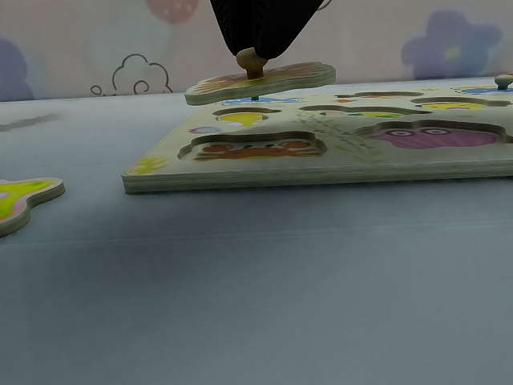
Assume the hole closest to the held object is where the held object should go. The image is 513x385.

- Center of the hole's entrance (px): (252, 144)
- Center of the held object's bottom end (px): (259, 85)
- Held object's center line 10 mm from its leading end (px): (255, 60)
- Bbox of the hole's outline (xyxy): [177, 131, 327, 161]
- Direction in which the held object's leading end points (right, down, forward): [0.16, 0.87, 0.46]

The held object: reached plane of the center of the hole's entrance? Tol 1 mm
No
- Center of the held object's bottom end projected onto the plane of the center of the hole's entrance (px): (261, 139)
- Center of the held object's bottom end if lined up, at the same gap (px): (249, 87)

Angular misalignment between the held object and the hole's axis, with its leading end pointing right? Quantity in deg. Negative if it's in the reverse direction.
6

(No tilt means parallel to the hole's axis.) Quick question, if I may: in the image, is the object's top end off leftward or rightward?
It is off 6° leftward.

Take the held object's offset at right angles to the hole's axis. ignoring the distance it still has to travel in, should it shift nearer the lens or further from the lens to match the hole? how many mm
nearer the lens, 6.7 mm

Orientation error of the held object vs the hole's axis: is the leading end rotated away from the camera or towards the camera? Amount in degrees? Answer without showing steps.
5° away

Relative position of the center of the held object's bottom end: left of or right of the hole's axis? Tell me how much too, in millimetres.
4.2 mm right

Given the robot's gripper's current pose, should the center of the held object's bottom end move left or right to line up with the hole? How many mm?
4.2 mm left
